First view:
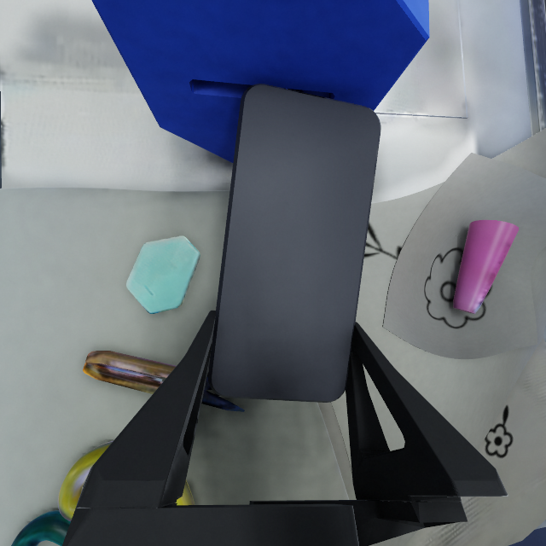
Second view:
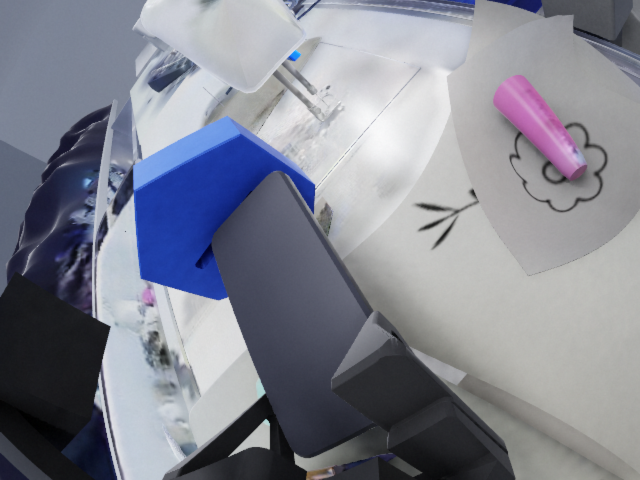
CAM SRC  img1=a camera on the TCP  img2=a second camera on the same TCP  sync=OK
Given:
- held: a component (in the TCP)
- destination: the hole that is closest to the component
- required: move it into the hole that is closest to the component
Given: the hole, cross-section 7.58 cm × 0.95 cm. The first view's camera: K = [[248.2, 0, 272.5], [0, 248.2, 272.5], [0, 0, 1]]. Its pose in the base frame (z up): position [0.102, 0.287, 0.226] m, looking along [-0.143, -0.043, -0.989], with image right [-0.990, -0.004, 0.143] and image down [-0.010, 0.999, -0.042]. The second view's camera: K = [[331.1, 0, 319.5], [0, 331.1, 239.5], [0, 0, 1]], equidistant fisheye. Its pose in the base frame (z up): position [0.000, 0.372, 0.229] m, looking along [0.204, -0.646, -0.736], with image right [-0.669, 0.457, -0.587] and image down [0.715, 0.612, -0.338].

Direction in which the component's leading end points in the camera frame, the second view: [-0.43, -0.71, 0.55]
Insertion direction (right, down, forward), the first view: [0.00, -1.00, 0.04]
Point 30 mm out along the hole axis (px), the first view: (263, 148)
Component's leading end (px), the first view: (314, 98)
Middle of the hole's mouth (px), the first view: (264, 93)
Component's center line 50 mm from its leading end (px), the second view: (268, 259)
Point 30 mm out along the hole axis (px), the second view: (237, 258)
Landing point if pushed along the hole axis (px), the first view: (314, 91)
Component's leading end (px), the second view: (243, 204)
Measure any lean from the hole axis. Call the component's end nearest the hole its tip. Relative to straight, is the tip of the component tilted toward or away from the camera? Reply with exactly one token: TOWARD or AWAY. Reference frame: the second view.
TOWARD
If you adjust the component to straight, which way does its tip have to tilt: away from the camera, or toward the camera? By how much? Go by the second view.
Away from the camera, 7 degrees
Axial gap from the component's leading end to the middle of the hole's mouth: 3.7 mm
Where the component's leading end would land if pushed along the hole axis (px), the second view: (242, 202)
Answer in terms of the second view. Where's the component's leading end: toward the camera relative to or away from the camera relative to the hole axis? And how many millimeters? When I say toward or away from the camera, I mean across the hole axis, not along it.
Toward, 17.7 mm
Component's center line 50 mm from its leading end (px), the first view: (302, 194)
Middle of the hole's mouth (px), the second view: (225, 231)
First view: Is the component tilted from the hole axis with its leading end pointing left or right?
Right
